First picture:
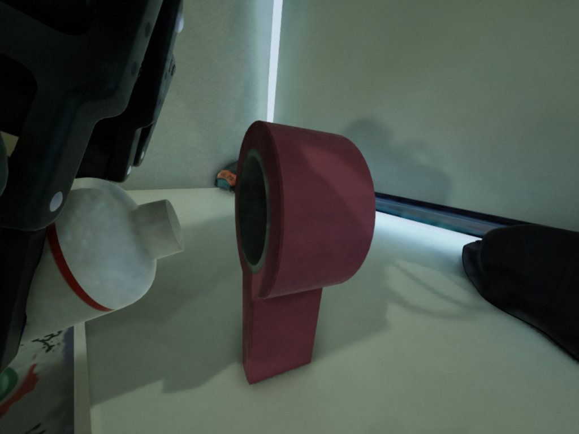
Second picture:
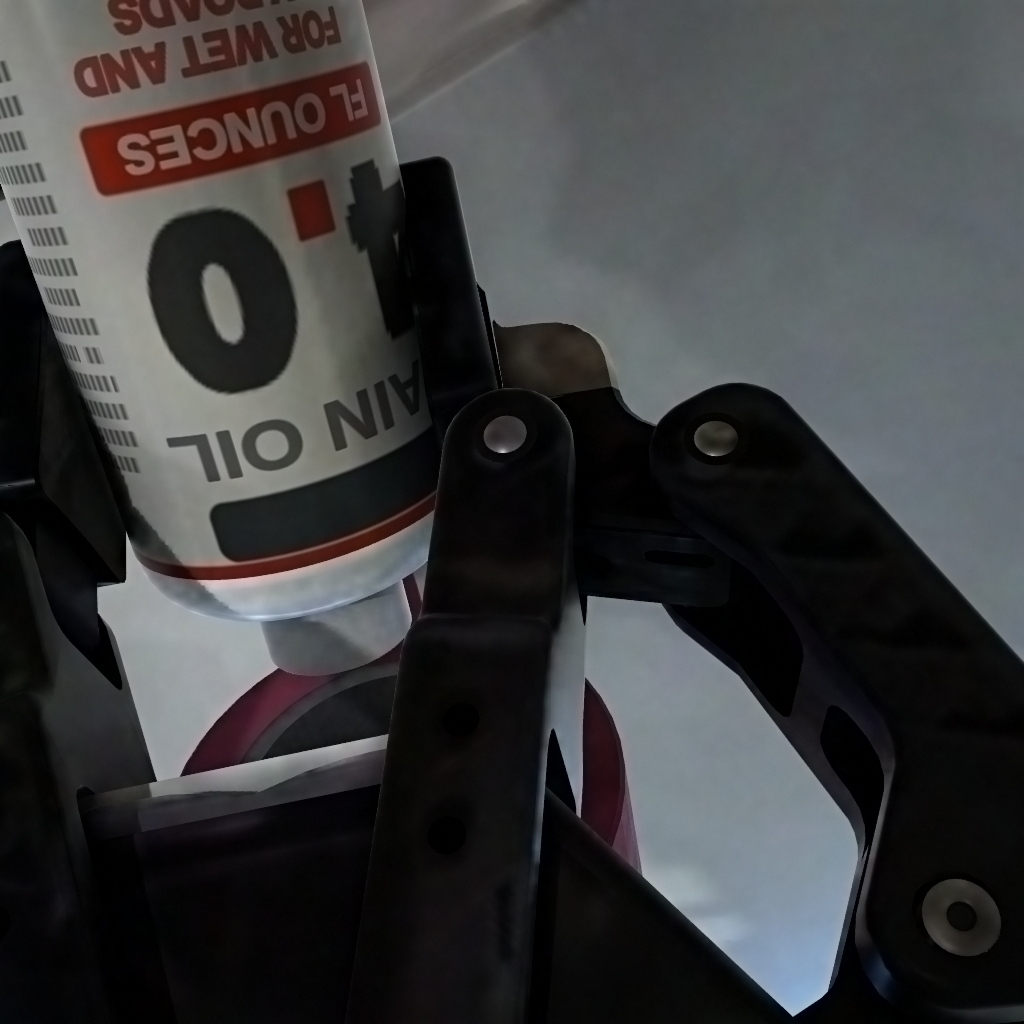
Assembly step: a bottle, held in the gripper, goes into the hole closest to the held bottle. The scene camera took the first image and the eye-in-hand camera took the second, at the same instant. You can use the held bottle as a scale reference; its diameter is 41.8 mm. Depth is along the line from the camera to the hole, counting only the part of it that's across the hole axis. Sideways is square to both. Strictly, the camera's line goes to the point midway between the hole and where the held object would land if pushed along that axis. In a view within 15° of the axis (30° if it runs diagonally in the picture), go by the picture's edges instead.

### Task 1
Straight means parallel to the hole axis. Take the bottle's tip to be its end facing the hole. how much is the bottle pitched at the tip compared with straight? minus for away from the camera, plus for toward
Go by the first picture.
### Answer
+4°
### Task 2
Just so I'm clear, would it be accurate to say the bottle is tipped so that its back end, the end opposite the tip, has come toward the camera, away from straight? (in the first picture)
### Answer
No
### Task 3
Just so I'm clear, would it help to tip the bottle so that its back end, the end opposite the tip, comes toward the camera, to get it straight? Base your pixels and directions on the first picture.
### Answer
Yes
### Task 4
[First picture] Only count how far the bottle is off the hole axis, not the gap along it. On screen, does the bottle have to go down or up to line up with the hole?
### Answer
Up
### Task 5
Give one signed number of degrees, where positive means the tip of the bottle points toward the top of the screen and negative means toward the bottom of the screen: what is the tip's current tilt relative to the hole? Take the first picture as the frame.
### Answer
15
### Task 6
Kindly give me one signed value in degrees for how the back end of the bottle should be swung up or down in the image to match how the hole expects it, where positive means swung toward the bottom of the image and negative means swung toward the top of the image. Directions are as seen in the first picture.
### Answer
-15°
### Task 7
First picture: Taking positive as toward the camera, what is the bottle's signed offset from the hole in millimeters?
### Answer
-1 mm
